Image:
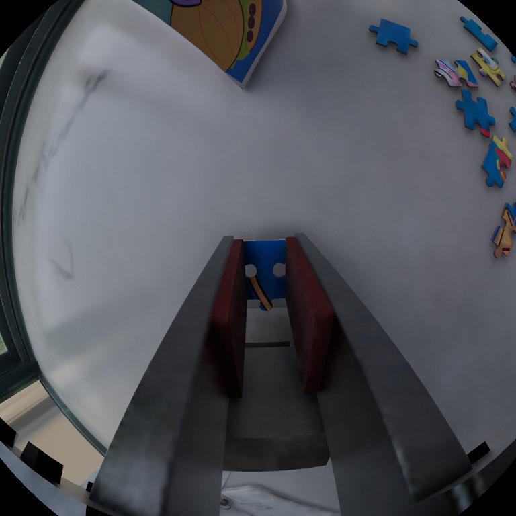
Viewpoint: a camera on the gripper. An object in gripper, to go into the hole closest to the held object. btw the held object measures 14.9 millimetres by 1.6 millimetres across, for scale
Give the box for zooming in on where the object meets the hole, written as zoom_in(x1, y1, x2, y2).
zoom_in(190, 220, 340, 370)
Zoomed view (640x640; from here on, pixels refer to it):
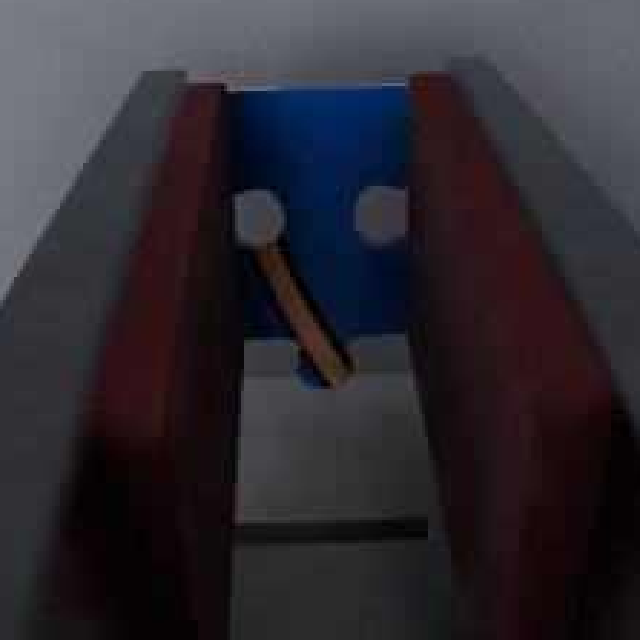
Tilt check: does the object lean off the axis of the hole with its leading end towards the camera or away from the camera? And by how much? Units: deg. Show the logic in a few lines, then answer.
Leading end at (325, 384)
20 mm back along its center line: (316, 149)
If it were straight, that would be at (323, 148)
The difference has a component of 0.3 px towards the camera
At about 2.68 px/mm, that's 0.3 / 2.68 = 0.1 mm
Its back end leans asin(0.1 / 20) = 0° that way
So: 0°
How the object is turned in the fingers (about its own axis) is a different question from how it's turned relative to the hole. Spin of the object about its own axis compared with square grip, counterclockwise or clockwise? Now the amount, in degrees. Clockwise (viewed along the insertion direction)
2° clockwise
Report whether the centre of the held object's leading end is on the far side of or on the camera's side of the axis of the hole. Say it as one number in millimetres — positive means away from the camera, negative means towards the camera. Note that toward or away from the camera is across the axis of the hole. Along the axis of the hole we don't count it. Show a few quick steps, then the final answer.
Leading end at (325, 384), hole at (324, 532)
Gap along the axis ≈ 7.5 mm
Pushed straight in, it lands at (326, 462)
Its miss has a component of 69.9 px away from the camera
Scale that way ≈ 6.52 px/mm
Offset = 69.9 / 6.52 = 10.7 mm
So: +10.7
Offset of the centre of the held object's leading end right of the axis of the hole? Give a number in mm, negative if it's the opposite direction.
+0.2
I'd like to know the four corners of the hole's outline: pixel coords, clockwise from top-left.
(218, 523), (428, 517), (434, 538), (216, 545)
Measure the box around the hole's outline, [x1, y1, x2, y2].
[216, 517, 434, 545]
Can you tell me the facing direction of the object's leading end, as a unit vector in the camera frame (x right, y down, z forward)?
[0.05, 0.97, 0.22]
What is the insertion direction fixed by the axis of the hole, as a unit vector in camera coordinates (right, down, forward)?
[0.02, 0.98, 0.22]
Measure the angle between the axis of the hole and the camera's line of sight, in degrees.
55
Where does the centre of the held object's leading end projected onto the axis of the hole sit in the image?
(324, 448)
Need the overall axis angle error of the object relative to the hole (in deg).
2
